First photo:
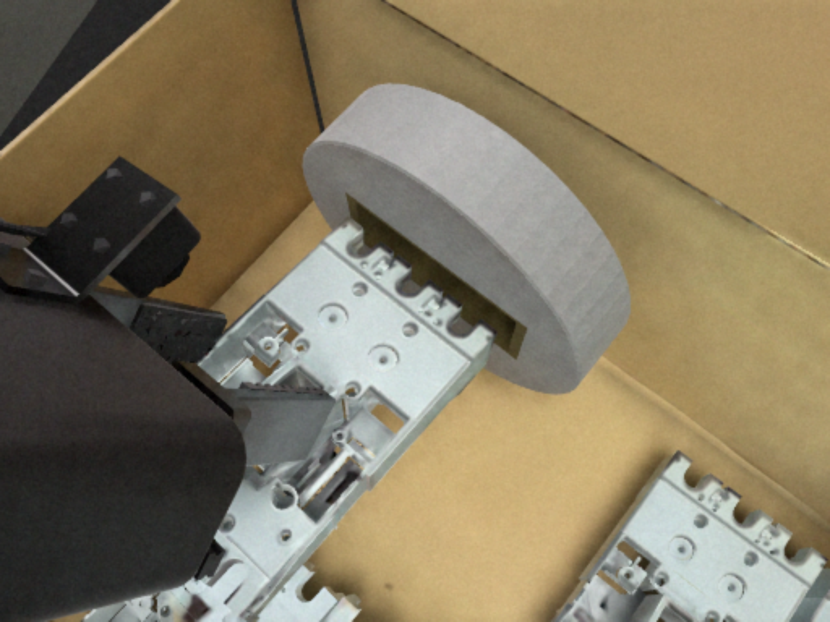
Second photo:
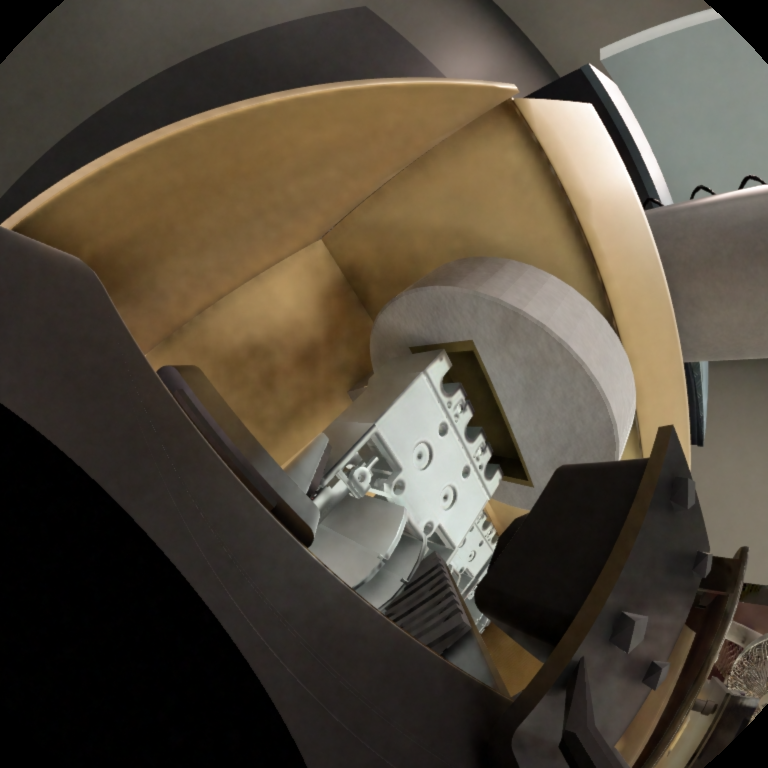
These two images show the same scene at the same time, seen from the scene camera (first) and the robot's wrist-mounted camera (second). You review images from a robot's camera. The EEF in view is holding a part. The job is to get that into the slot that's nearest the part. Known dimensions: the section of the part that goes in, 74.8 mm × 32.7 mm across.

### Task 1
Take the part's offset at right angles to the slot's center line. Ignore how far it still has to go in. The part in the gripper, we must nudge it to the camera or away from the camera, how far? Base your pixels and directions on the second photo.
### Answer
To the camera, 6.3 mm.
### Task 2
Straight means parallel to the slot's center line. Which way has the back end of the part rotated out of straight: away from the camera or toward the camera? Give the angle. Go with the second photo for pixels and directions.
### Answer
Toward the camera, 5°
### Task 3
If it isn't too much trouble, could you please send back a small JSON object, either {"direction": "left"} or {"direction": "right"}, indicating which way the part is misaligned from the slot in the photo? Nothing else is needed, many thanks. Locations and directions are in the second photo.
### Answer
{"direction": "left"}
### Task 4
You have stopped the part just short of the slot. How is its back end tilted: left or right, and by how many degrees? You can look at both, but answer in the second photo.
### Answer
Right, 3°
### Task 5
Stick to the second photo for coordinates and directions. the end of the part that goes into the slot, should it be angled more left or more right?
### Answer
right
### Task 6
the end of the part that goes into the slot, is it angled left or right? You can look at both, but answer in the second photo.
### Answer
left
